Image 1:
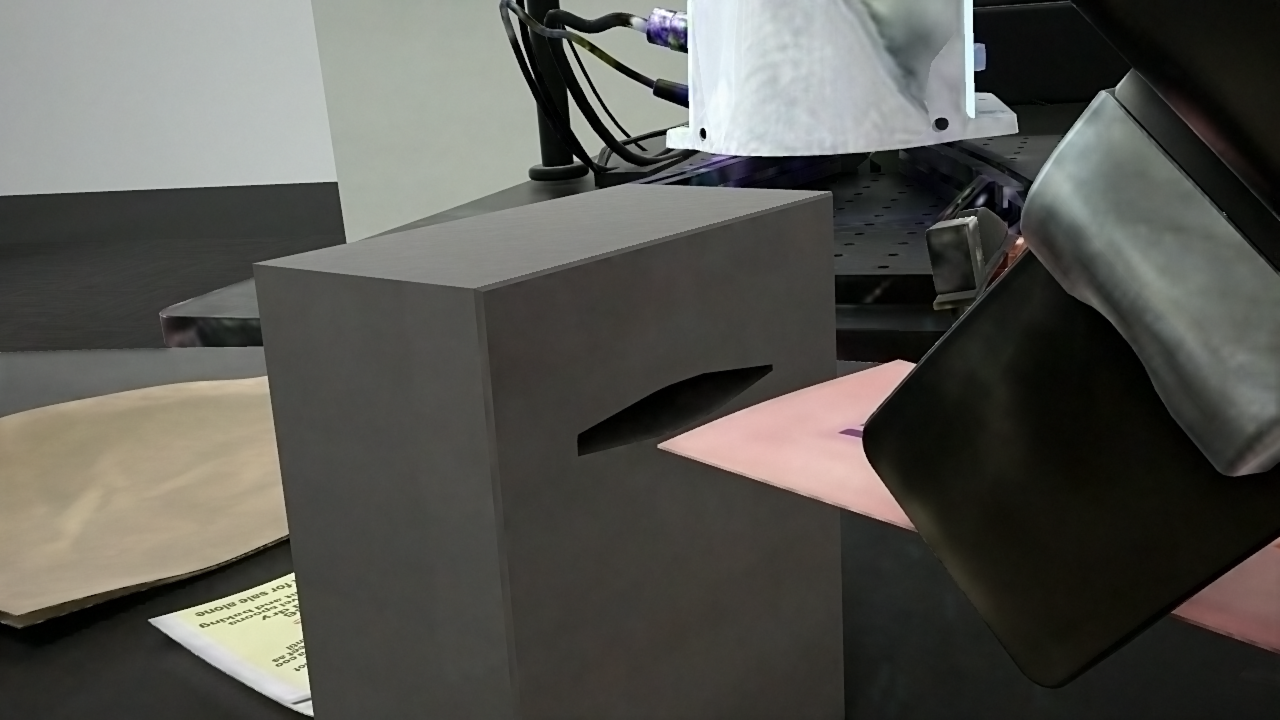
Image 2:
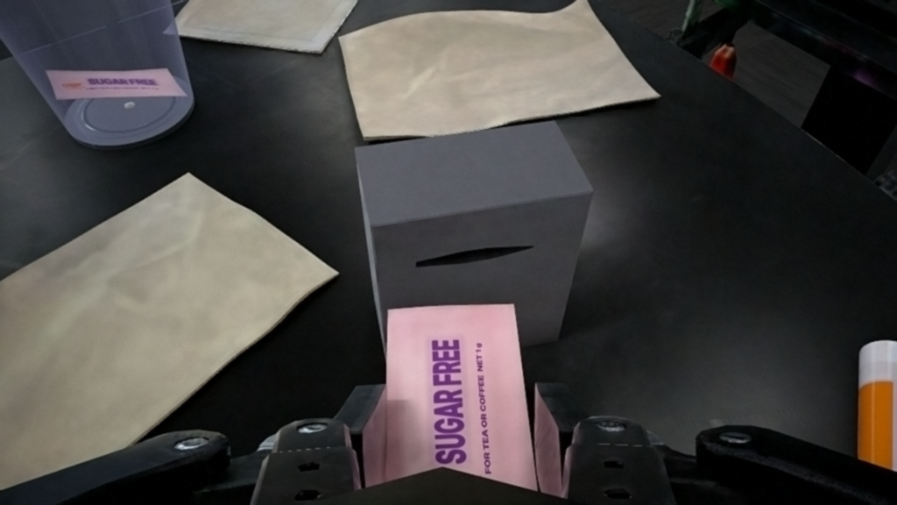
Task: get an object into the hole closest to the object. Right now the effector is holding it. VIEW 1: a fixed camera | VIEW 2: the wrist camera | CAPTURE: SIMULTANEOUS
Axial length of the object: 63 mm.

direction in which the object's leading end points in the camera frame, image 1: [-0.66, -0.20, 0.73]
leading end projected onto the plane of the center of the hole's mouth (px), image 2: (434, 246)
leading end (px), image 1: (786, 397)
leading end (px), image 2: (451, 305)
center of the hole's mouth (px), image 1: (684, 403)
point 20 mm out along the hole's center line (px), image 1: (832, 428)
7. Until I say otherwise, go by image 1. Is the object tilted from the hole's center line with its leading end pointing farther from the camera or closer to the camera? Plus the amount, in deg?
farther, 9°
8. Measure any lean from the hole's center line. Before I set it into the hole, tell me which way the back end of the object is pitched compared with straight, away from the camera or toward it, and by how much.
Toward the camera by 9°
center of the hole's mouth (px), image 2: (475, 255)
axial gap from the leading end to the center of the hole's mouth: 22.8 mm
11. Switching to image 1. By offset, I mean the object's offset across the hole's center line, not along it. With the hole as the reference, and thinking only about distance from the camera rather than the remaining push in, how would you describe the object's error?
Closer to the camera than the target
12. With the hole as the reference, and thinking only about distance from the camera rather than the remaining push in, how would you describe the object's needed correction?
Further from the camera
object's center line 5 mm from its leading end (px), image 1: (824, 408)
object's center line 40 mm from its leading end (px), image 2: (458, 445)
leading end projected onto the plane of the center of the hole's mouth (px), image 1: (608, 369)
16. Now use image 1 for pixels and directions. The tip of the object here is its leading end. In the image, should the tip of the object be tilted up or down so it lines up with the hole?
down
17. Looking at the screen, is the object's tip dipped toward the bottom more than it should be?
No
